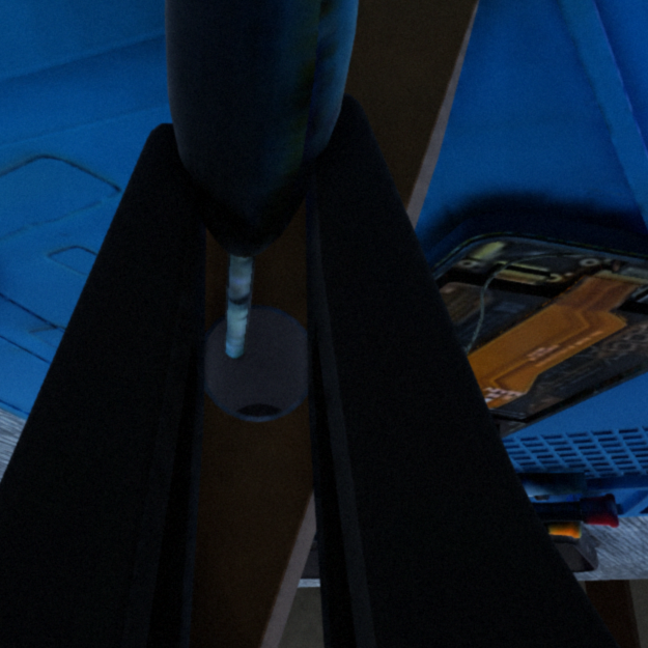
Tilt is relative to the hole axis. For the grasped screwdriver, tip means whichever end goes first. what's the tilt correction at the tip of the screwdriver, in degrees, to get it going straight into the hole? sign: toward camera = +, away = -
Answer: +1.8°

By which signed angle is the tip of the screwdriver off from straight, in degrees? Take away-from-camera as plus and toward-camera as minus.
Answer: +1.8°

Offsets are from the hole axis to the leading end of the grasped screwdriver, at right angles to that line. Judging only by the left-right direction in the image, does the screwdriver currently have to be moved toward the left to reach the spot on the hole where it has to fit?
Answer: No

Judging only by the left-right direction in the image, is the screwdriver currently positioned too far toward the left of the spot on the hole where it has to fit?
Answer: Yes

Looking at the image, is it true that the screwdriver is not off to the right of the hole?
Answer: Yes

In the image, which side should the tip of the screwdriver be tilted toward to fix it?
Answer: Right

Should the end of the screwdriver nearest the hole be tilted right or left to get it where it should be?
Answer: right

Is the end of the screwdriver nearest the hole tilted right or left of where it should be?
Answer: left
